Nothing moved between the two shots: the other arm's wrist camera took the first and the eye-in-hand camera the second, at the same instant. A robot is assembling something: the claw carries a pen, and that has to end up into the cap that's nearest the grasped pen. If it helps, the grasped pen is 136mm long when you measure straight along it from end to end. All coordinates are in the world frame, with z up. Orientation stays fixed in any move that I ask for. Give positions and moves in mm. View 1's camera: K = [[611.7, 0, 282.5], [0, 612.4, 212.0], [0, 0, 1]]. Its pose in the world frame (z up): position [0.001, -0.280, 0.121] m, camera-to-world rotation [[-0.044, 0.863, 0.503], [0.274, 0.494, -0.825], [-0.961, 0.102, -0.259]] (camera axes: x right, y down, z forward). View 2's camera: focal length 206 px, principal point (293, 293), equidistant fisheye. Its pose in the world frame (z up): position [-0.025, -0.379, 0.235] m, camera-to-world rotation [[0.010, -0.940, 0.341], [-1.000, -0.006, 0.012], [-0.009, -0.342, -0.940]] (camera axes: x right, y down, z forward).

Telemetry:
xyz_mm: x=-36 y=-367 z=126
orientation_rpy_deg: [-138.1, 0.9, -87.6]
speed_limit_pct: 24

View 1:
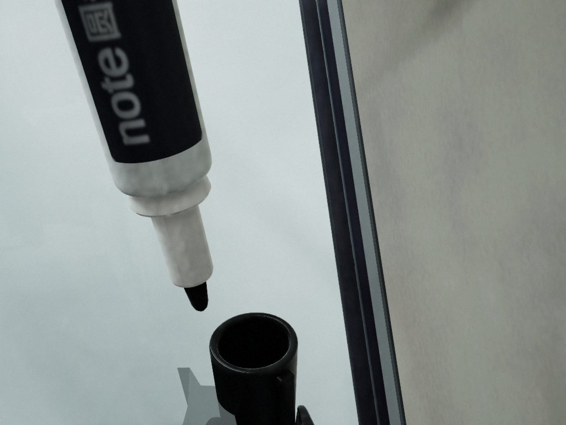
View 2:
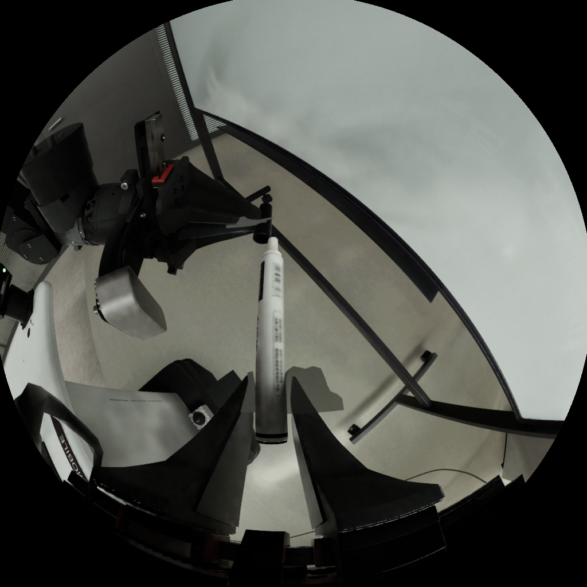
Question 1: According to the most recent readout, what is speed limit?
24%
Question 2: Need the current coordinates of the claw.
x=-36 y=-367 z=126
